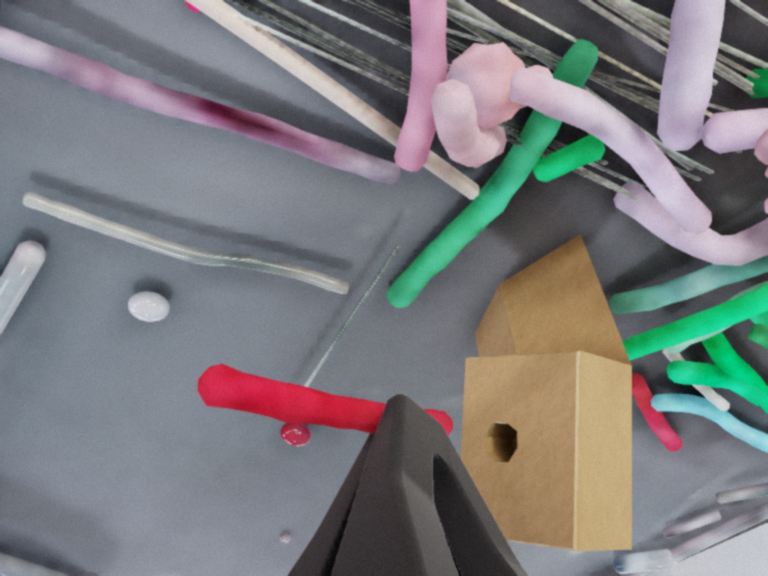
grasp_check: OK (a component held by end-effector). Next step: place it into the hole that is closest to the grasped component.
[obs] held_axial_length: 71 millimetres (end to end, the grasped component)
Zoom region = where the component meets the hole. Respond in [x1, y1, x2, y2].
[430, 370, 550, 490]
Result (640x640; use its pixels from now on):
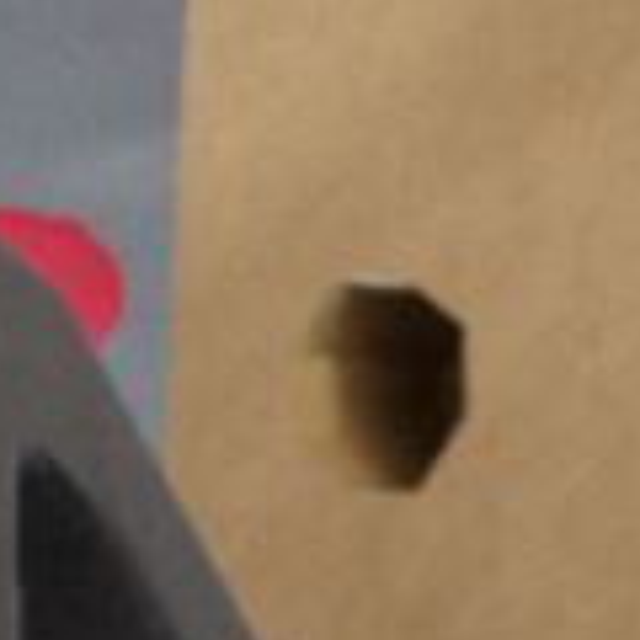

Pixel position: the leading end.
[84, 294]

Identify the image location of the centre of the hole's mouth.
[378, 382]

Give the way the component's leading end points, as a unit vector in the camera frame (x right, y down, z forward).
[0.57, 0.23, 0.79]

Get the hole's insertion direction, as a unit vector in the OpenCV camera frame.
[0.71, 0.21, 0.67]

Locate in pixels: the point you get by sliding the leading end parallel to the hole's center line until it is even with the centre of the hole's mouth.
[246, 317]

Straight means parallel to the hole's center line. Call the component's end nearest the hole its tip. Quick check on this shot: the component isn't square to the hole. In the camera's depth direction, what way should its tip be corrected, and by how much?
Toward the camera, 10°

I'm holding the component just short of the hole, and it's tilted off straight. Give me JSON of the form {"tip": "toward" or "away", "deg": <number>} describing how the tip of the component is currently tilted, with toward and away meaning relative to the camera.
{"tip": "away", "deg": 10}

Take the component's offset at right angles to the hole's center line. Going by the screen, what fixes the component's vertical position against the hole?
Bring it lower

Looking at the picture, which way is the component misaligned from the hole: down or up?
Up

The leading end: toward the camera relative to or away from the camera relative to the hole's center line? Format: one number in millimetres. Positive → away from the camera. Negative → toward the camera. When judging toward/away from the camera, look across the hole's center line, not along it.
7.4

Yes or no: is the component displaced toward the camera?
No
